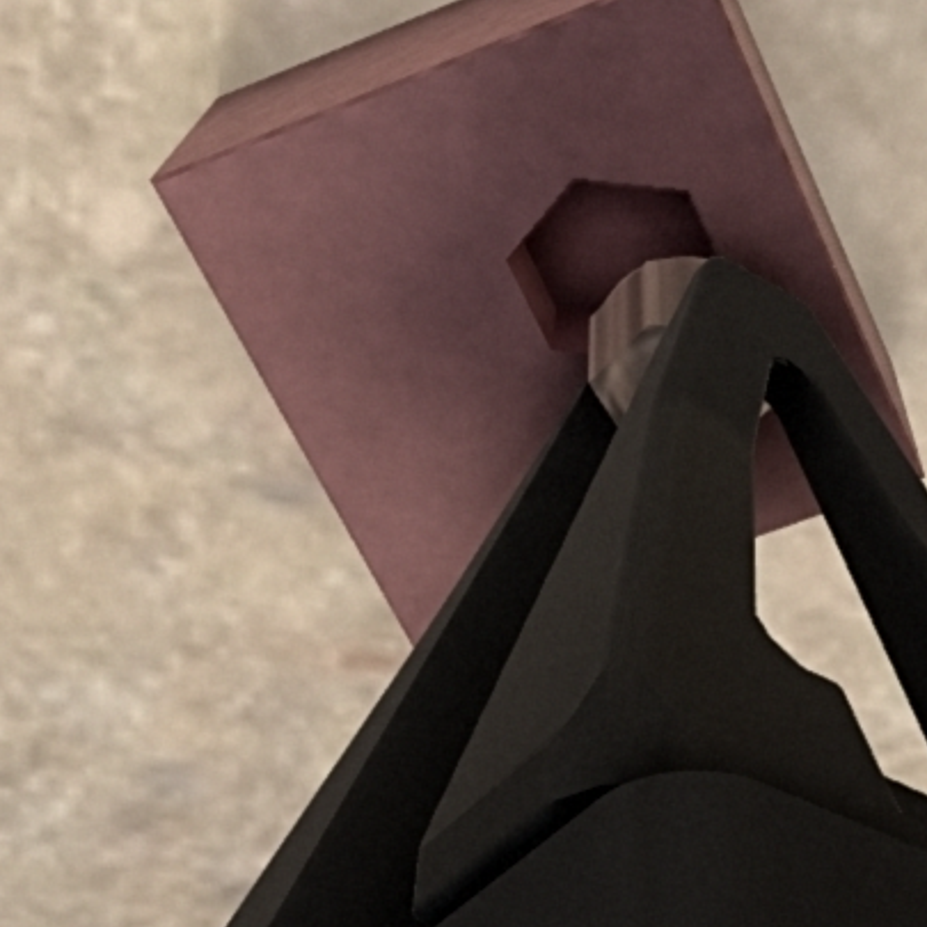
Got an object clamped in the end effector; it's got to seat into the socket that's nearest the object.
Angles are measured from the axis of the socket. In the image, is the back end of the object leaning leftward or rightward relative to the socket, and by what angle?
Rightward, 2°

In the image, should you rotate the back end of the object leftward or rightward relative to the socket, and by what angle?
Leftward, 2°

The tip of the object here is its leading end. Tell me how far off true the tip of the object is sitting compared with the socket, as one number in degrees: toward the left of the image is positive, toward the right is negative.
2°

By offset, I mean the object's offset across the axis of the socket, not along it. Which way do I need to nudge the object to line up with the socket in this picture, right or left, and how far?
Left, 7.8 mm

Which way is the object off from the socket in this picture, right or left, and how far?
Right, 7.8 mm

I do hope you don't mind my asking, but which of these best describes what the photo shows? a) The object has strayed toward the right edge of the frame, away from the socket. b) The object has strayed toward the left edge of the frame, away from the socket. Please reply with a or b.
a

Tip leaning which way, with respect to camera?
Toward the camera.

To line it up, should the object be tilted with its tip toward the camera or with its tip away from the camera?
Tilt it 15° with its tip away from the camera.

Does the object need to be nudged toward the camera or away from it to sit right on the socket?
Toward it

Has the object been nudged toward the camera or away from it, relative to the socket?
Away from it

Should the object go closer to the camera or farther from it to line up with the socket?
Closer
